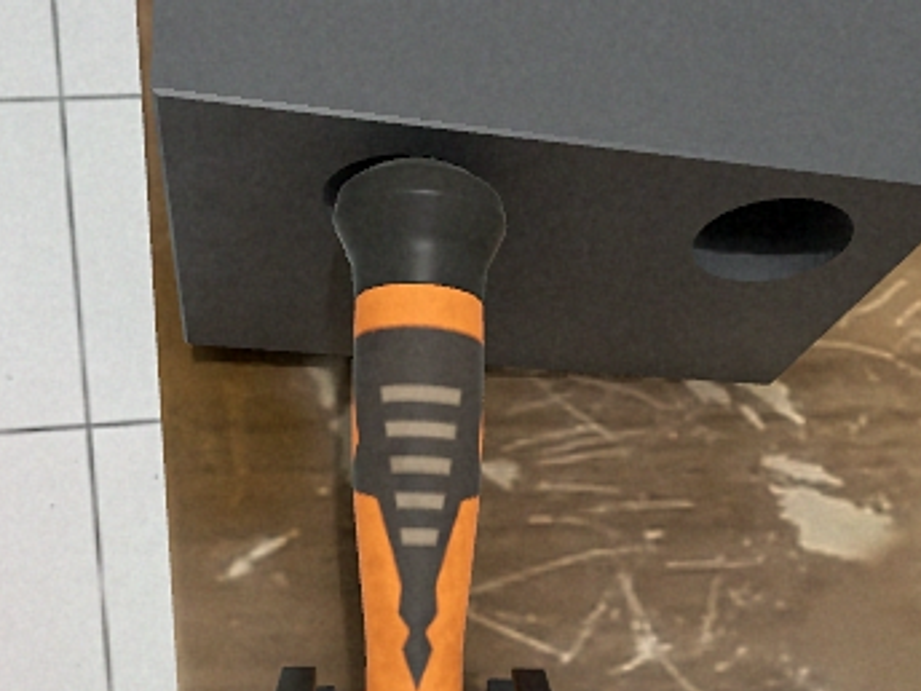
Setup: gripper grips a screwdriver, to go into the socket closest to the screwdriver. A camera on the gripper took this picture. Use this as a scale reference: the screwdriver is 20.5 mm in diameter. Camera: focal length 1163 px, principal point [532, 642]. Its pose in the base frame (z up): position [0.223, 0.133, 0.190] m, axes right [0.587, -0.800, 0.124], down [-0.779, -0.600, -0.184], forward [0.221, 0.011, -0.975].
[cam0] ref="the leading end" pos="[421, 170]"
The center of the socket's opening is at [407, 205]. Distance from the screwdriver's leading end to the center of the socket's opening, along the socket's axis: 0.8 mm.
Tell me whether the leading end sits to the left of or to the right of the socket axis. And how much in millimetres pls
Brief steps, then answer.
Leading end at [421, 170], socket at [407, 205]
Gap along the axis ≈ 0.8 mm
Pushed straight in, it lands at [421, 163]
Its miss has a component of 13.9 px to the right
Scale that way ≈ 8.16 px/mm
Offset = 13.9 / 8.16 = 1.7 mm
So: 1.7 mm right

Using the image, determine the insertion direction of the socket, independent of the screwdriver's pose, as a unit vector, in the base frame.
[0.79, 0.61, 0.00]

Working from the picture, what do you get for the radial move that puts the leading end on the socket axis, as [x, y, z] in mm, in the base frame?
[-0.9, 1.1, -9.1]

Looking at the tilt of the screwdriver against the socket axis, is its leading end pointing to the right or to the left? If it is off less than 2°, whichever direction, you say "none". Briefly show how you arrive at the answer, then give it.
Leading end at [421, 170]
50 mm back along its center line: [415, 588]
If it were straight, that would be at [426, 577]
The difference has a component of 10.4 px to the left
At about 8.76 px/mm, that's 10.4 / 8.76 = 1.2 mm
Its rear end leans asin(1.2 / 50) = 1° that way, so its leading end points to the right
So: none

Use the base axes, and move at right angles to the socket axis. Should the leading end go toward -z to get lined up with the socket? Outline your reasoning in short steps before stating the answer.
Move to the right ≈ -1.7 mm, along [0.61, -0.79, 0.03]
Move away from the viewer ≈ 9.1 mm, along [0.02, -0.02, -1.00]
z: -1.7 × 0.03 + 9.1 × -1.0 = -9.2 mm
So: yes

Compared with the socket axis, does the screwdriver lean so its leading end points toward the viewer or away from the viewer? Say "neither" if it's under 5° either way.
toward

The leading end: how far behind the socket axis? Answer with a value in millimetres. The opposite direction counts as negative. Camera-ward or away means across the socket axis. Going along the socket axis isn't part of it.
-9.1

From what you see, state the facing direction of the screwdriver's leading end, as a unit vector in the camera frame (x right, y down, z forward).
[0.01, -1.00, 0.03]

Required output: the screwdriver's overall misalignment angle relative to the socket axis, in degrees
9
